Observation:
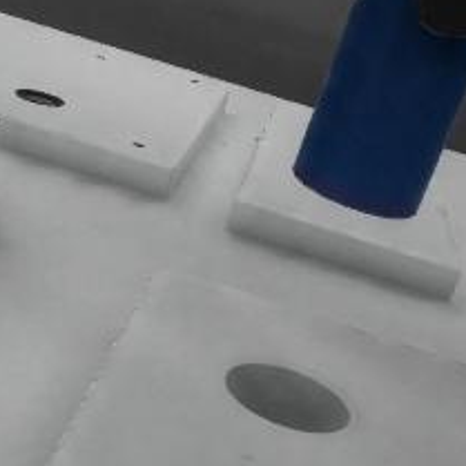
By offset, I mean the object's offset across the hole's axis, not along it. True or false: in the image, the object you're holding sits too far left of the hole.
True
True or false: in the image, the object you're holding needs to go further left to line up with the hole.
False
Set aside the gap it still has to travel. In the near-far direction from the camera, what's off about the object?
It's too far from the camera.
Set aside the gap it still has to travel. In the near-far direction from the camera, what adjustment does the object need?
Move it nearer the camera.
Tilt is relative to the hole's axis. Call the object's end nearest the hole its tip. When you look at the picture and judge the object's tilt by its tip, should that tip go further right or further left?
The tip should go further right.
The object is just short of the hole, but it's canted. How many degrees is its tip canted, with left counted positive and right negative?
+2°
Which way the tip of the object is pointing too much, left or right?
It points too much to the left.
